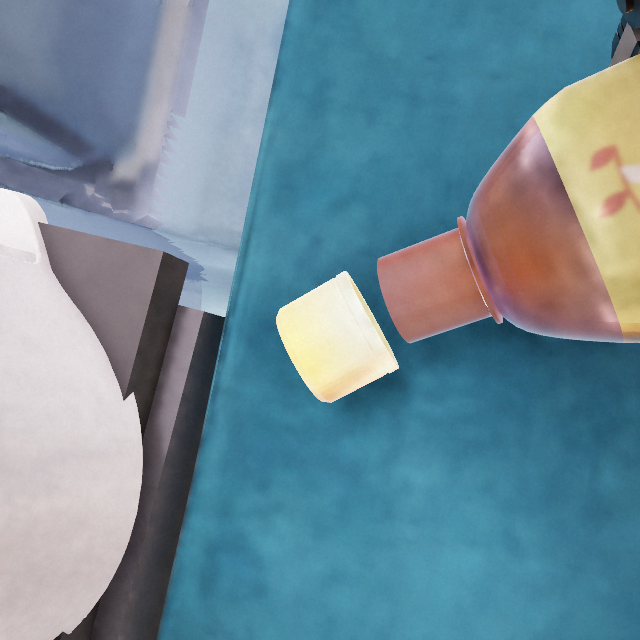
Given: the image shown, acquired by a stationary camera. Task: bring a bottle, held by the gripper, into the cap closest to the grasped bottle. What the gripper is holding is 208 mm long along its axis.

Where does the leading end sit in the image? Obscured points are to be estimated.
(395, 300)
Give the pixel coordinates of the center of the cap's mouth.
(372, 319)
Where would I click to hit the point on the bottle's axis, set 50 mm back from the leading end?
(579, 230)
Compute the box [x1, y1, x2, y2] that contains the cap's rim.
[349, 278, 394, 359]
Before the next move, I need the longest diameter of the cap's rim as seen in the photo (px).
93 px
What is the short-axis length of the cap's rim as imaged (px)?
4 px
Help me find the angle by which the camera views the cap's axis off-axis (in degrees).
87°
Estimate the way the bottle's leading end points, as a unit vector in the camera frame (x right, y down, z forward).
[-0.88, 0.34, 0.33]
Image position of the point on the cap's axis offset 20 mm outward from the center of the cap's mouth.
(435, 284)
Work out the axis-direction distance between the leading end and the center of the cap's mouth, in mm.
8.1 mm
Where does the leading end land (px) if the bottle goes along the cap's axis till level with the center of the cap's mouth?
(369, 314)
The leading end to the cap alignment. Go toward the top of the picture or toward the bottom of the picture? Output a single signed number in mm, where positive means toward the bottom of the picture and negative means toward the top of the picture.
1.5
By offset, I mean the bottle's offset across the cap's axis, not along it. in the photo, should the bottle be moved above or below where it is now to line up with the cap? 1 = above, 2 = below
2
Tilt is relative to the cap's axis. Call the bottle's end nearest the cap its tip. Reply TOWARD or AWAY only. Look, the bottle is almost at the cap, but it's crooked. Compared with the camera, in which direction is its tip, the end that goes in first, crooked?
AWAY
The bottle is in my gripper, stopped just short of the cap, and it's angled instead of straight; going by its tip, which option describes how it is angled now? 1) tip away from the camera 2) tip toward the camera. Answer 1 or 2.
1
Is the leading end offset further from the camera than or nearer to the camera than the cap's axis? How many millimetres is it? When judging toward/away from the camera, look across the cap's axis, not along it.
Hard to tell from this view: somewhere between 11.0 mm nearer and 14.0 mm further. A closer look or another angle would help.
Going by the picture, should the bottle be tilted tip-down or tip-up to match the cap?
tip-down
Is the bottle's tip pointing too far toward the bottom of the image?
No
